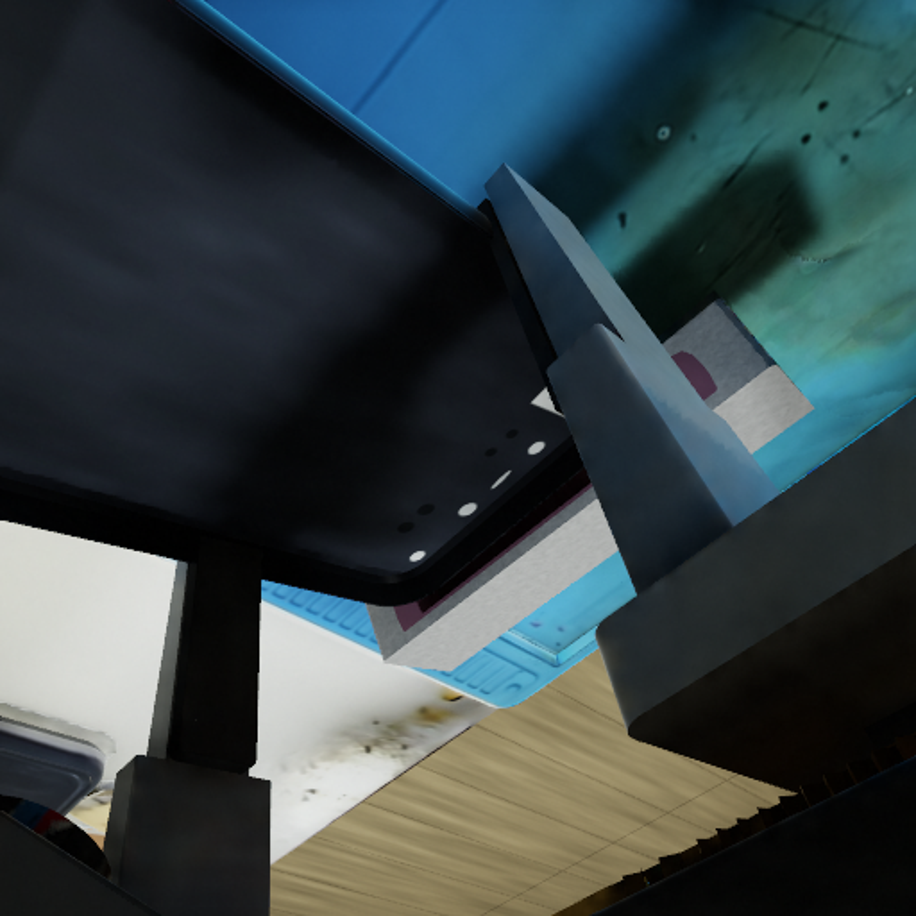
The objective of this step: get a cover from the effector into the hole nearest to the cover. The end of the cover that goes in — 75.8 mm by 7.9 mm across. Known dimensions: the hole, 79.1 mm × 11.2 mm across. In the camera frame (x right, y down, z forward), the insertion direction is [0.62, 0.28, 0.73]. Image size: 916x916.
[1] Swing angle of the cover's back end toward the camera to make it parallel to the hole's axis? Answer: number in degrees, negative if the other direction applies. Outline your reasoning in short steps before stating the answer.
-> If it were straight, the cover would be seen about 37° from end-on
It's seen about 42° from end-on
Its back end leans 42 - 37 = 5° away from the camera, so its leading end points toward the camera
Final answer: 5
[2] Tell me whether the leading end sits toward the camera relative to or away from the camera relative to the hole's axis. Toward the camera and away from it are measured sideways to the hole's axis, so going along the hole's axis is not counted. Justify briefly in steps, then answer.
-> Leading end at (529, 496), hole at (533, 499)
Gap along the axis ≈ 18.9 mm
Pushed straight in, it lands at (578, 517)
Its miss has a component of 47.9 px toward the camera
Scale that way ≈ 3.77 px/mm
Offset = 47.9 / 3.77 = 12.7 mm
Final answer: Toward
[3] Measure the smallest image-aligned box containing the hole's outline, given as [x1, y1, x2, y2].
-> [406, 369, 689, 614]
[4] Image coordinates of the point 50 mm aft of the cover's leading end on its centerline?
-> (325, 409)
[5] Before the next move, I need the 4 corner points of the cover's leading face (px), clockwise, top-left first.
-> (415, 573), (650, 372), (669, 400), (424, 603)
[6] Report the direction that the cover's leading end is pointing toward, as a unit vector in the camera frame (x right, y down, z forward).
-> [0.69, 0.30, 0.66]
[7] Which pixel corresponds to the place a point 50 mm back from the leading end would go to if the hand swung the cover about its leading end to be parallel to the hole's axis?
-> (342, 415)
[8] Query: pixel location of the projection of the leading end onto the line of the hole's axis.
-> (483, 478)
